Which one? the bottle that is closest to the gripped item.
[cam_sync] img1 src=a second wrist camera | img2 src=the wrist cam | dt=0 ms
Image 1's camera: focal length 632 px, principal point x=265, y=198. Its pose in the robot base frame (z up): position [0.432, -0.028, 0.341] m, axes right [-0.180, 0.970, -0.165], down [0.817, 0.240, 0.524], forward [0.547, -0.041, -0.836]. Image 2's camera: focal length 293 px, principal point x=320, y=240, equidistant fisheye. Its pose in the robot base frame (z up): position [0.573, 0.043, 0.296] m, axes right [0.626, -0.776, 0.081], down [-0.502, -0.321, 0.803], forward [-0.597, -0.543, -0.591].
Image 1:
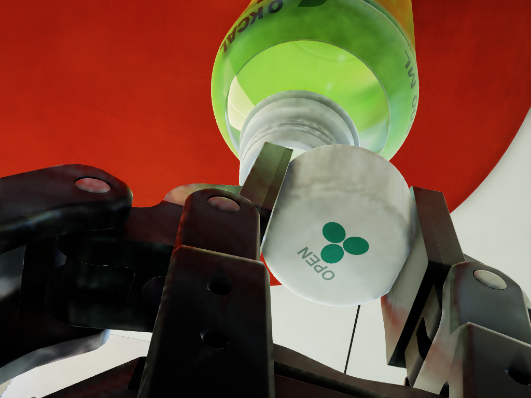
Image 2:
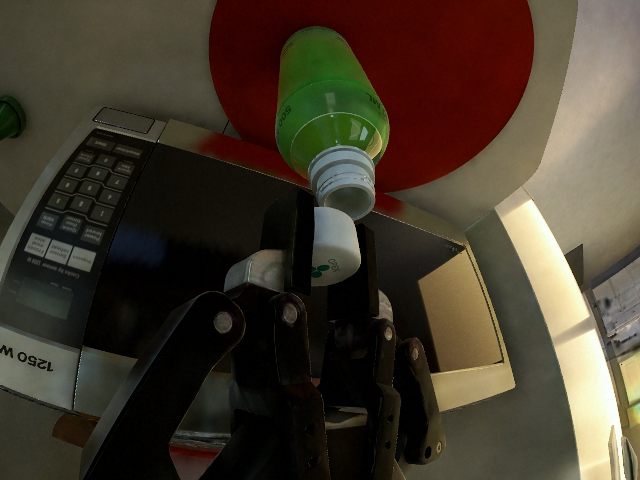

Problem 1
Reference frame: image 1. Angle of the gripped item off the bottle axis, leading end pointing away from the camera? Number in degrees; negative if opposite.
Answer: -0.2
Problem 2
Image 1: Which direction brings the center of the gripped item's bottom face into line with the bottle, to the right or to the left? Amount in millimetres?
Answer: Left, 12.5 mm
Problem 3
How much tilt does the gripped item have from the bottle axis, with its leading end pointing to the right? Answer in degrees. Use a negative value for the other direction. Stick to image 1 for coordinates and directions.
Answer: 0.1
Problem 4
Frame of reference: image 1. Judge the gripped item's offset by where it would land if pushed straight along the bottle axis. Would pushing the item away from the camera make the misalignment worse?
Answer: No
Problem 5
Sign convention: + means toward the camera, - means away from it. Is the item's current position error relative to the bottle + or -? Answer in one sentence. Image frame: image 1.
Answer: The error is +.
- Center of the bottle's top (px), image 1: x=288, y=185
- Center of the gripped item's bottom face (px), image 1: x=341, y=203
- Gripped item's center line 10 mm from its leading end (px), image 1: x=337, y=229
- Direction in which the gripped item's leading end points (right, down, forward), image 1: [0.17, -0.53, 0.83]
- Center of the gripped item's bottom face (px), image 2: x=317, y=231
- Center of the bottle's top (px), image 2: x=347, y=204
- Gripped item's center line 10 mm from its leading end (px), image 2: x=319, y=251
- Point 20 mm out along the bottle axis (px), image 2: x=354, y=241
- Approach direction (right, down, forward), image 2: [-0.08, -0.80, 0.59]
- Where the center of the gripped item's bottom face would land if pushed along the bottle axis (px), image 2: x=314, y=203
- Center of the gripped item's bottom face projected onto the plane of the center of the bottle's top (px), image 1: x=345, y=170
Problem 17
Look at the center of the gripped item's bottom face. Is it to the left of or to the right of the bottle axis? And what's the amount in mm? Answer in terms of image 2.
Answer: Left, 14.0 mm
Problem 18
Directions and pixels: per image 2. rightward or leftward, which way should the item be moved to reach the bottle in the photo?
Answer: rightward
